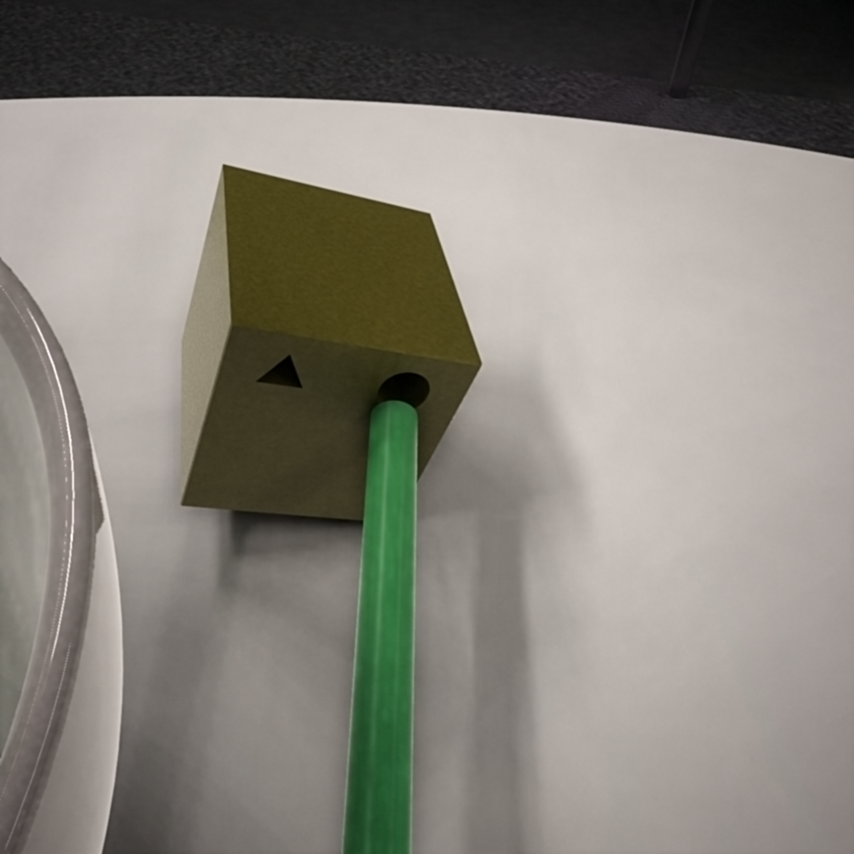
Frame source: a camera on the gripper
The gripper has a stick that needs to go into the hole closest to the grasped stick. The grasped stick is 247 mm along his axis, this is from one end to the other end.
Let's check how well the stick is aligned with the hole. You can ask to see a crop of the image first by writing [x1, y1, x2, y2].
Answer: [280, 320, 540, 580]
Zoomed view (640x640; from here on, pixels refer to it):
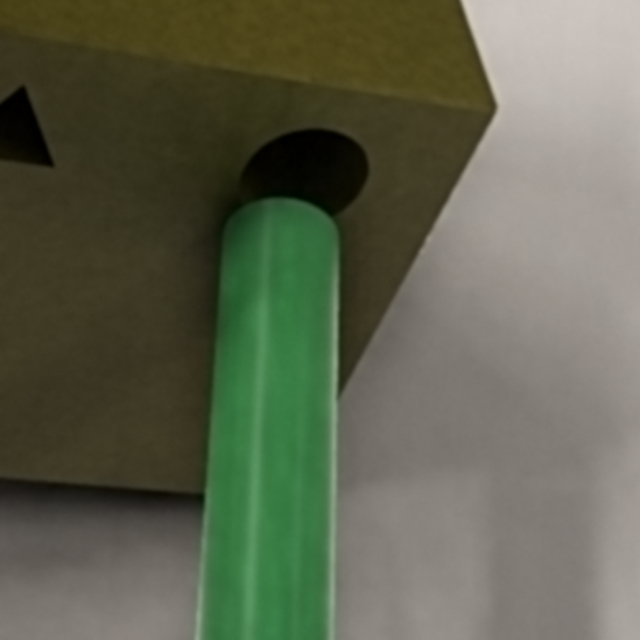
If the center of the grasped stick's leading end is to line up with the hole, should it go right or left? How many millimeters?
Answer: 2.5 mm right
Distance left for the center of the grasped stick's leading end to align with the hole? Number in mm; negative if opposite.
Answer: -2.5
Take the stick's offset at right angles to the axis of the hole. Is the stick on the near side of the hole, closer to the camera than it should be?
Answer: No
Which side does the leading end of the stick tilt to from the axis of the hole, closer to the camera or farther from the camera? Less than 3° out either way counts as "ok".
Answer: ok
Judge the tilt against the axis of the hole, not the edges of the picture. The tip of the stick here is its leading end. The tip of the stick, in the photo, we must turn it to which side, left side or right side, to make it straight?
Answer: left
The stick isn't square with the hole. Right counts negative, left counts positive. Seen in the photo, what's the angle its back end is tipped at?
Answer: 11°
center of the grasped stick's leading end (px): (281, 238)
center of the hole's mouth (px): (304, 178)
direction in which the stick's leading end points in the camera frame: [0.01, -0.74, 0.68]
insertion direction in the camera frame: [-0.19, -0.72, 0.66]
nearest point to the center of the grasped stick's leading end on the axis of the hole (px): (306, 188)
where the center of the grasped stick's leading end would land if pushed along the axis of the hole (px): (278, 228)
